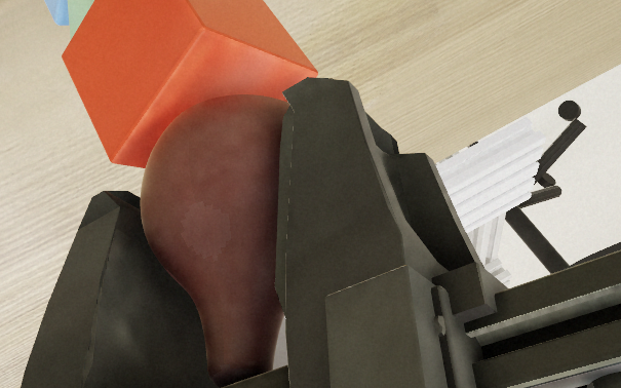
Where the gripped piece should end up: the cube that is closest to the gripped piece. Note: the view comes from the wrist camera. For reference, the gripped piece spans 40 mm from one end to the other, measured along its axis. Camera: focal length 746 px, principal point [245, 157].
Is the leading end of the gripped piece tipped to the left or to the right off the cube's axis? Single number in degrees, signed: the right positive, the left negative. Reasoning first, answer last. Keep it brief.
Leading end at [245, 154]
30 mm back along its center line: [241, 319]
If it were straight, that would be at [337, 302]
The difference has a component of 90.0 px to the left
At about 7.15 px/mm, that's 90.0 / 7.15 = 12.6 mm
Its back end leans asin(12.6 / 30) = 25° that way, so its leading end points to the right
Final answer: +25
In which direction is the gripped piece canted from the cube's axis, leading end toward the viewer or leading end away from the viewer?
Away
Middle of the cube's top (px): [220, 116]
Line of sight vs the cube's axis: 52°
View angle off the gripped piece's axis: 50°
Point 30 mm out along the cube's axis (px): [304, 251]
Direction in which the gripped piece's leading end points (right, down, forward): [0.02, -0.77, 0.64]
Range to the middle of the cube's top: 12.8 cm
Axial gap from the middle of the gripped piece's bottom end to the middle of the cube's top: 9.4 mm
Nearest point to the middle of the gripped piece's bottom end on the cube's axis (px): [243, 154]
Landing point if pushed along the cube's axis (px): [222, 116]
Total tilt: 27°
